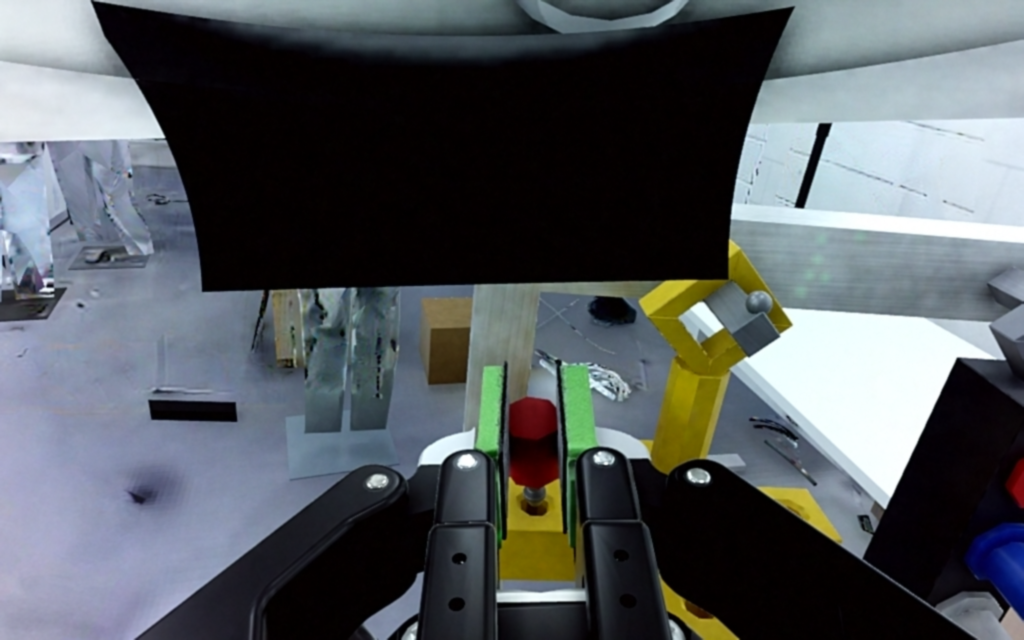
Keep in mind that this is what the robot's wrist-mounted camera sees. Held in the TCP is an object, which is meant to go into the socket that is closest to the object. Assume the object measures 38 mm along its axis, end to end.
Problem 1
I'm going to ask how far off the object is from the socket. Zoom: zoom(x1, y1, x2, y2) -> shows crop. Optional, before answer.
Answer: zoom(470, 410, 620, 560)
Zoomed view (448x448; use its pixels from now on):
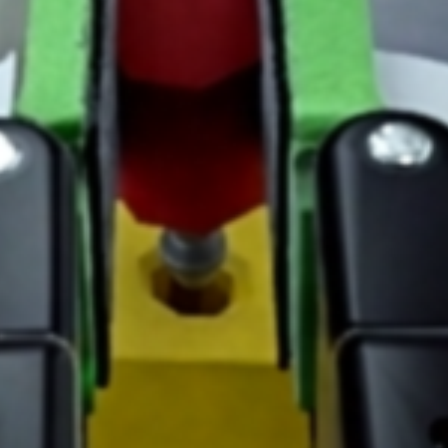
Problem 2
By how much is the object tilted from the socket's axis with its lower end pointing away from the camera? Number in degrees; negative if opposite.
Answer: 13
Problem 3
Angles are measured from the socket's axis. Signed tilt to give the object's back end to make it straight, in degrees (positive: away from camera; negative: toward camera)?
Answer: +13°
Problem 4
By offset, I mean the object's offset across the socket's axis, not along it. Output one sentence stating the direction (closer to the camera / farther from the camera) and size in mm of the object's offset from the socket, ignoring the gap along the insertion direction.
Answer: The object is 2.1 mm closer to the camera.
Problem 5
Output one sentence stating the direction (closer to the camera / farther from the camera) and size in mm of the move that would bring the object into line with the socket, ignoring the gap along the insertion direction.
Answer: Move it 2.1 mm farther from the camera.
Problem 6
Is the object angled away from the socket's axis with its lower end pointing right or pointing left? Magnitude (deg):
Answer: 6 deg right
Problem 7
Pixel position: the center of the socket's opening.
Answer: (195, 276)
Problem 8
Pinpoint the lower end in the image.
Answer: (194, 274)
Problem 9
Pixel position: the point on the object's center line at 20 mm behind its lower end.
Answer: (189, 148)
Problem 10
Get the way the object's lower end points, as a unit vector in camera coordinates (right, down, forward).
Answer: [0.05, 0.79, 0.61]
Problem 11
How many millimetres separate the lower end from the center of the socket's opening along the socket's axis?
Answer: 2.0 mm
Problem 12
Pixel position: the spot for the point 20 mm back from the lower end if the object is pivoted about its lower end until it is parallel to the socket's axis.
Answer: (217, 119)
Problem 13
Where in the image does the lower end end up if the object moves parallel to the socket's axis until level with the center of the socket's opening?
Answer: (192, 289)
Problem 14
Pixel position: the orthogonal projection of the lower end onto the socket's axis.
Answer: (197, 261)
